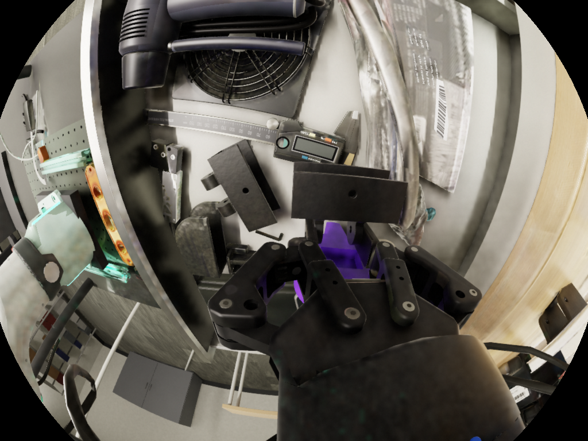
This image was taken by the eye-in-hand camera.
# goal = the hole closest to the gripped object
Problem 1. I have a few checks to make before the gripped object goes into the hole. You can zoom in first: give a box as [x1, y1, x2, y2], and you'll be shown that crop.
[250, 120, 430, 300]
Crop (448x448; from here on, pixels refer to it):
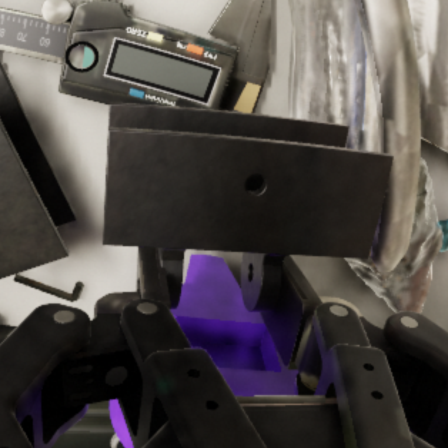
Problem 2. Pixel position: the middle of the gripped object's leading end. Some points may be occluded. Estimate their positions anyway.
(209, 304)
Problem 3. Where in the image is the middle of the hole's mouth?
(224, 342)
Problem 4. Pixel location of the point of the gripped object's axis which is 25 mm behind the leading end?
(221, 232)
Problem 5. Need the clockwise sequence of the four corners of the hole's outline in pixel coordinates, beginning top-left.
(170, 315), (268, 324), (282, 372), (173, 363)
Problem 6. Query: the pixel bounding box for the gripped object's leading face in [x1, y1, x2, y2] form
[151, 292, 267, 316]
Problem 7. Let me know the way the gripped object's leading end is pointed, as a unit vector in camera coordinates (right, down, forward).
[-0.06, 0.89, 0.45]
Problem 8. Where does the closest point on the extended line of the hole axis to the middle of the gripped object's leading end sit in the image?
(238, 296)
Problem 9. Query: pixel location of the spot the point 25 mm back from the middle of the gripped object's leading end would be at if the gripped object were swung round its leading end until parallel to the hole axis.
(226, 236)
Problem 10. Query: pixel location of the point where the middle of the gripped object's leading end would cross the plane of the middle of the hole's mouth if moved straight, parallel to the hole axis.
(196, 352)
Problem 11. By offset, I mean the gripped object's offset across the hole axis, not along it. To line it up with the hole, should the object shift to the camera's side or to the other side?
the other side
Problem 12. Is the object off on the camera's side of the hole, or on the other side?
the camera's side
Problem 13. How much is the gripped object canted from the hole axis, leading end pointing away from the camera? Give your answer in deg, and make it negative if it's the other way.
-3
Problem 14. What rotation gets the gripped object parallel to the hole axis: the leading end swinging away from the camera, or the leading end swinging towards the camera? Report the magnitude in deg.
3 deg away
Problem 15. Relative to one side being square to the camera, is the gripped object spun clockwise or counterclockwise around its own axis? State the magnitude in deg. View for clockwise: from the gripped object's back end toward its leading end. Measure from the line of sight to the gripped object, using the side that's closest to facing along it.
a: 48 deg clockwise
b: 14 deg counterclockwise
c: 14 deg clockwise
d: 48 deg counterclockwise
b
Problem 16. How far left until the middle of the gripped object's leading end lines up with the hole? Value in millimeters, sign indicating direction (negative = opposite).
-9
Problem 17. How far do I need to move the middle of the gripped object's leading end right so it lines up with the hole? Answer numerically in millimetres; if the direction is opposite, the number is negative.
9
